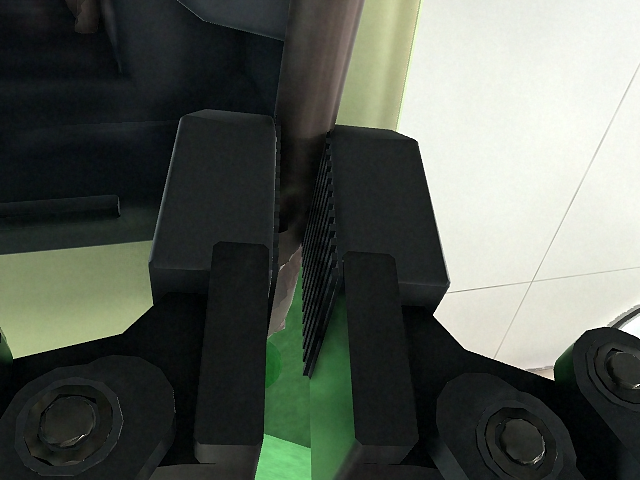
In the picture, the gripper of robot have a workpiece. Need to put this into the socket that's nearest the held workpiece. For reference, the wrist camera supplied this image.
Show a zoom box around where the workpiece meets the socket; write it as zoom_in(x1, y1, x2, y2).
zoom_in(130, 100, 470, 440)
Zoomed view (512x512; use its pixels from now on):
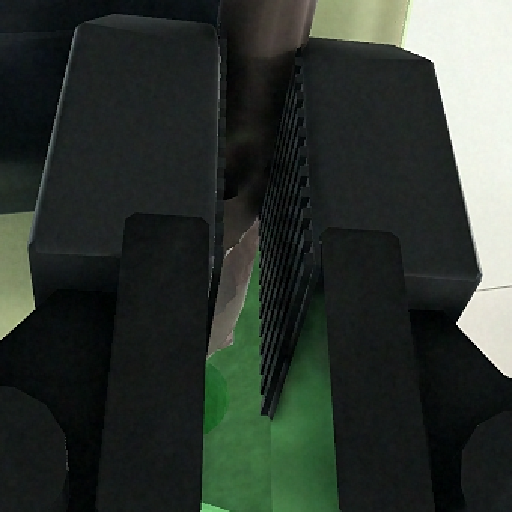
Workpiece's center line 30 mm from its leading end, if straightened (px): [216, 94]
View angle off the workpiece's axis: 31°
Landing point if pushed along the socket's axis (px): [198, 416]
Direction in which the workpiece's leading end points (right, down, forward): [-0.17, 0.63, 0.76]
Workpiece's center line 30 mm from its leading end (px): [244, 122]

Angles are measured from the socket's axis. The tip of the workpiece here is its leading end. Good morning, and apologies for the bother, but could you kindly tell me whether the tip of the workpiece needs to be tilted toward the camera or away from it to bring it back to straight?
Toward
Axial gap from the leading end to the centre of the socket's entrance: 11 mm

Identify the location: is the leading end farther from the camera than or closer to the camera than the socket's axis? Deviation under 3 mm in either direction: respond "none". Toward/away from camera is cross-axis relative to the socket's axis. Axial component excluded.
none
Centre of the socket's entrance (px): [178, 396]
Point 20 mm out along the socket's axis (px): [181, 271]
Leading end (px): [202, 350]

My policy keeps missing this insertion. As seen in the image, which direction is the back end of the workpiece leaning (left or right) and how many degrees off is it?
Right, 4 degrees
